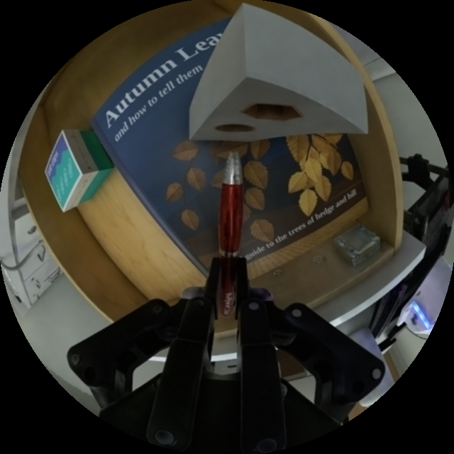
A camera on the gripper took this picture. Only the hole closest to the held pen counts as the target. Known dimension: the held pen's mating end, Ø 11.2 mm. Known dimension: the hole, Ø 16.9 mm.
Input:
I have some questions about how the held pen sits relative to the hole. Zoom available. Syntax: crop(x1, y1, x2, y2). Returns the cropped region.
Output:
crop(140, 90, 290, 240)
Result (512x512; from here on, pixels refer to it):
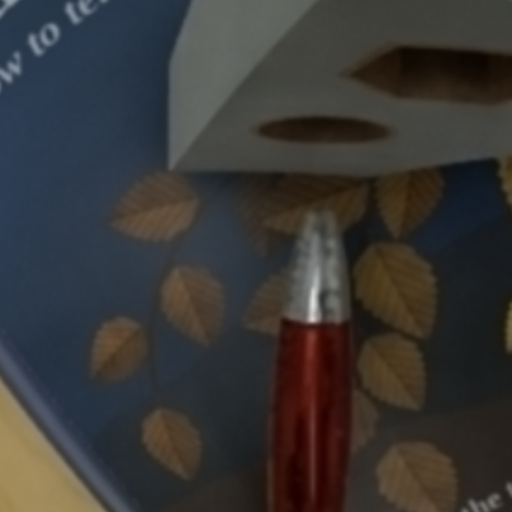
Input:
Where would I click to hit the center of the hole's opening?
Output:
(323, 131)
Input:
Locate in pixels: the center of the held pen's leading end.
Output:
(320, 210)
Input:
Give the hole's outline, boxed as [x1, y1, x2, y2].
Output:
[257, 117, 390, 142]
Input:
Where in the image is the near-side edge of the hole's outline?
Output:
(324, 117)
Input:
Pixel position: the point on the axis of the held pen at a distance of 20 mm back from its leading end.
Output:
(314, 348)
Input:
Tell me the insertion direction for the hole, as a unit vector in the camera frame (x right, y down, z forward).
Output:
[0.01, -0.91, -0.41]
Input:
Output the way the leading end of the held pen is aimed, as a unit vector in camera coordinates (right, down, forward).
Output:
[0.03, -0.88, -0.48]
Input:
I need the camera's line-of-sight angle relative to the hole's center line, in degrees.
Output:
78
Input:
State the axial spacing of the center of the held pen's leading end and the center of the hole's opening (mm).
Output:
10
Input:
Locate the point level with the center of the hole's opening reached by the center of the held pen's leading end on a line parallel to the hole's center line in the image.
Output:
(321, 137)
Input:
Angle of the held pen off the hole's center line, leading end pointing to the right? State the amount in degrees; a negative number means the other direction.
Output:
2
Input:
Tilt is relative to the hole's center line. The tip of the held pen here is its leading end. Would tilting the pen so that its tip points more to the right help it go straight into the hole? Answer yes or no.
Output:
no
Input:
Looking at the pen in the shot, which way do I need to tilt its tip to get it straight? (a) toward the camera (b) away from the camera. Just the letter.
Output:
b
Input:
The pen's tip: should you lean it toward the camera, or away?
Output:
away
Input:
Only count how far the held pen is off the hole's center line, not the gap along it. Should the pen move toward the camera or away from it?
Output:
toward
